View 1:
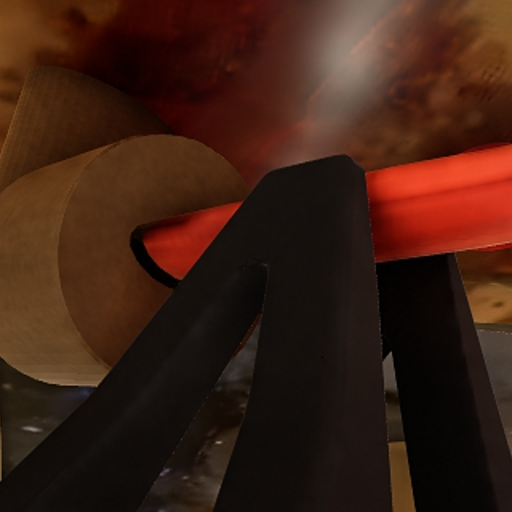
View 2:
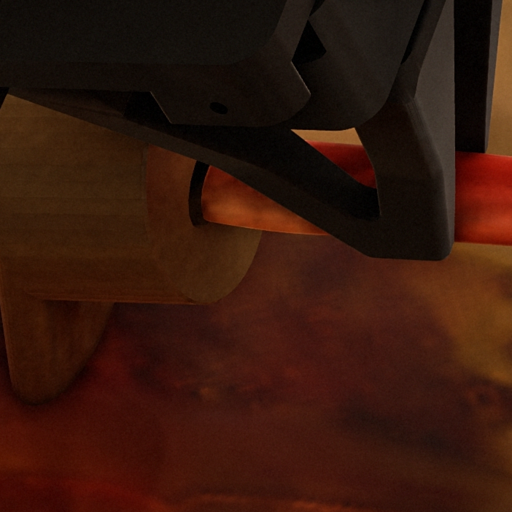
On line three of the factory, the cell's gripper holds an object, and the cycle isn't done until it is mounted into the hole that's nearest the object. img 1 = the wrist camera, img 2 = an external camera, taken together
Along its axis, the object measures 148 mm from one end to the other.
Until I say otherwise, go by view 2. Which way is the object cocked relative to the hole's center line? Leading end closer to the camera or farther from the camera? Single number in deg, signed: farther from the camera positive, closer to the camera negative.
-1
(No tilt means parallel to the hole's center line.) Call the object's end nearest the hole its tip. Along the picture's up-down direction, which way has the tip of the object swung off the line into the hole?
Upward
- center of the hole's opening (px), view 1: (176, 256)
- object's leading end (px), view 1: (178, 255)
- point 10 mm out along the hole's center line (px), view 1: (216, 250)
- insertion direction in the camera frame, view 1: [-0.74, 0.17, 0.66]
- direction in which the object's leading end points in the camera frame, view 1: [-0.77, 0.18, 0.61]
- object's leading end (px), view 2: (213, 179)
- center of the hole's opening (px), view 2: (208, 179)
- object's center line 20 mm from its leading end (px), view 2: (325, 187)
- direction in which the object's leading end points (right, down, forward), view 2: [-0.85, -0.07, 0.52]
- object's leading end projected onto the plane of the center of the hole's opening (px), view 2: (209, 179)
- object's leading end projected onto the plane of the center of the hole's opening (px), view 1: (176, 255)
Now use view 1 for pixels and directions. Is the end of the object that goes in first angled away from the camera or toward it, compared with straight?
toward
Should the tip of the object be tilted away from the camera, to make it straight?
Yes
